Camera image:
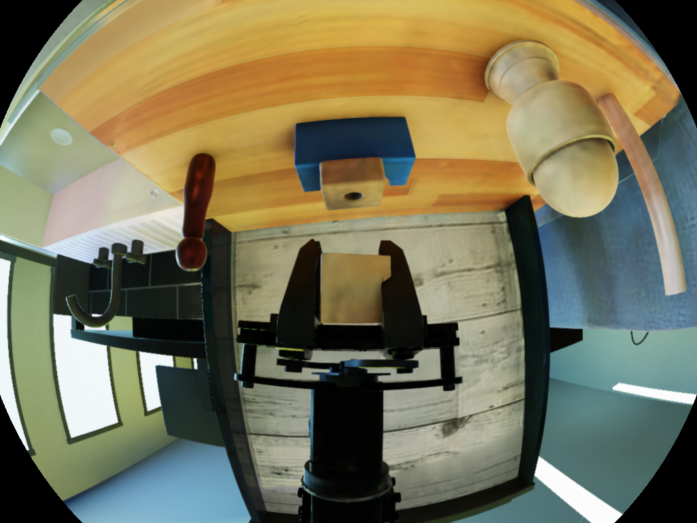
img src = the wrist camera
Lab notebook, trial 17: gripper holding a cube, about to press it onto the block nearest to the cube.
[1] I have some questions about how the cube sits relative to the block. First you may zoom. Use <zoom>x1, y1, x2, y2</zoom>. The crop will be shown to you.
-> <zoom>260, 150, 460, 350</zoom>
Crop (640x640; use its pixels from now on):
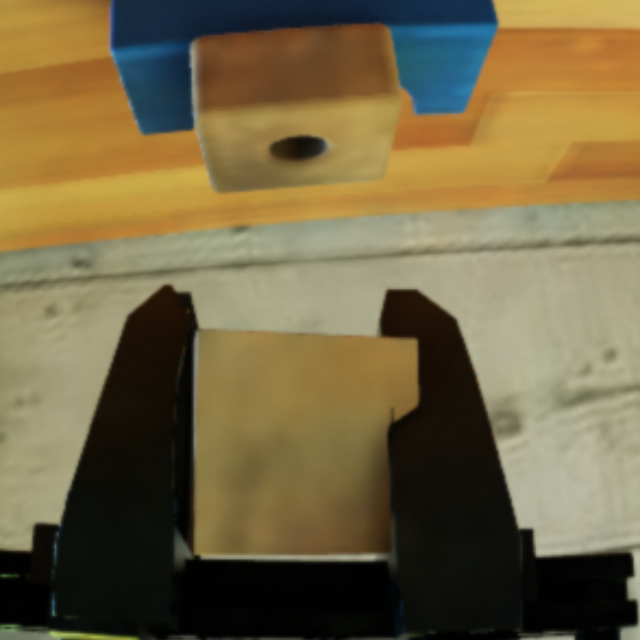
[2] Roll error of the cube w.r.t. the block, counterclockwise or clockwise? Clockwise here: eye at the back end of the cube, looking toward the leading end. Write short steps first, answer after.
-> Across its leading end, its midline runs from (190, 348) to (386, 355)
Matched to the block, that would run from (191, 351) to (390, 352)
So it's rolled about 11° clockwise
=> Clockwise
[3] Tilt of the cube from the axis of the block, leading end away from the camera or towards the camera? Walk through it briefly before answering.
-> If it were straight, the cube would be seen about 78° from end-on
It's seen about 80° from end-on
Its back end leans 80 - 78 = 2° away from the camera, so its leading end points towards the camera
=> Towards
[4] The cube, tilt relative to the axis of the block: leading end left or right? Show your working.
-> Leading end at (290, 352)
20 mm back along its center line: (289, 488)
If it were straight, that would be at (302, 487)
The difference has a component of 13.3 px left
At about 6.96 px/mm, that's 13.3 / 6.96 = 1.9 mm
Its back end leans asin(1.9 / 20) = 5° that way, so its leading end points right
=> Right
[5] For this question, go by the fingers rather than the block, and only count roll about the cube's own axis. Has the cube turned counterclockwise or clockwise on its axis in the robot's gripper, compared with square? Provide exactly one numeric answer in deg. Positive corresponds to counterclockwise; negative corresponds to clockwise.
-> -11
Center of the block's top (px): (299, 152)
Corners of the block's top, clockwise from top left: (191, 117), (405, 100), (386, 183), (212, 197)
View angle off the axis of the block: 64°
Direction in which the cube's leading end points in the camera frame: [0.01, -0.99, 0.17]
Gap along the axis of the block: 31.2 mm
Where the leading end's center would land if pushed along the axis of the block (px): (273, 159)
